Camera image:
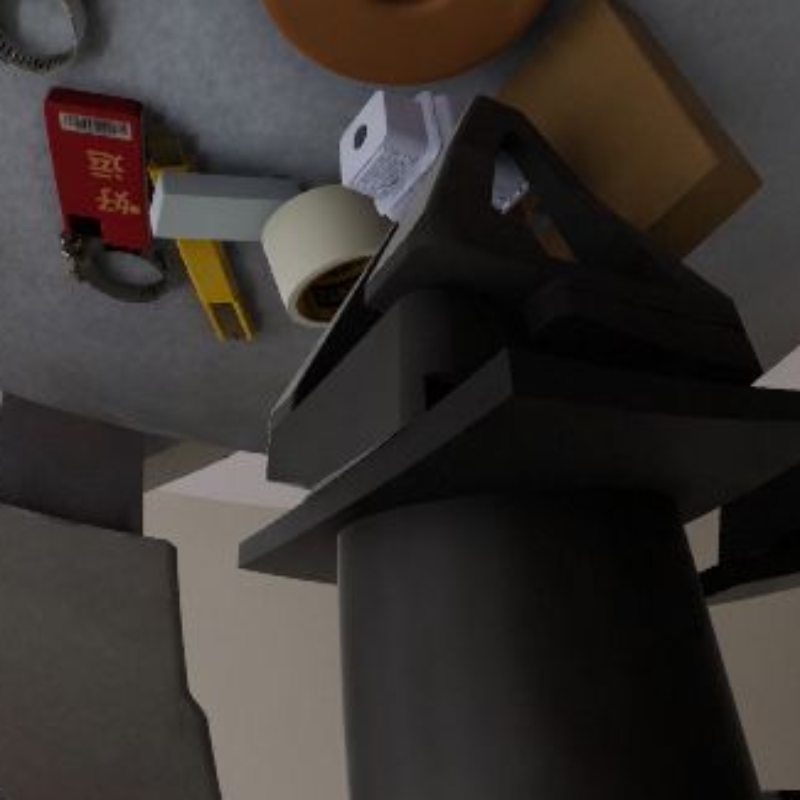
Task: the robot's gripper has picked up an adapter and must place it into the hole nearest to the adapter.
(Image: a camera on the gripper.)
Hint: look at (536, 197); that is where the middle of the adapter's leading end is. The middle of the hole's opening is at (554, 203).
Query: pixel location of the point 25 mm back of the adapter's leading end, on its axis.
(462, 173)

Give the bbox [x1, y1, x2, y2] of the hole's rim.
[530, 171, 580, 234]

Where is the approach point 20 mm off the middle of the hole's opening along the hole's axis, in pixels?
(500, 182)

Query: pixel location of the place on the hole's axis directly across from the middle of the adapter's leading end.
(537, 197)

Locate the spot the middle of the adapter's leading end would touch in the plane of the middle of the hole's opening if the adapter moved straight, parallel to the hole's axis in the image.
(553, 203)

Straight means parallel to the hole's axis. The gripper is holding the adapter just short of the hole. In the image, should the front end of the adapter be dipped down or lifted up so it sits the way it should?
down

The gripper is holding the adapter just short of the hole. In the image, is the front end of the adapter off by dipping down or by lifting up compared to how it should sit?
up
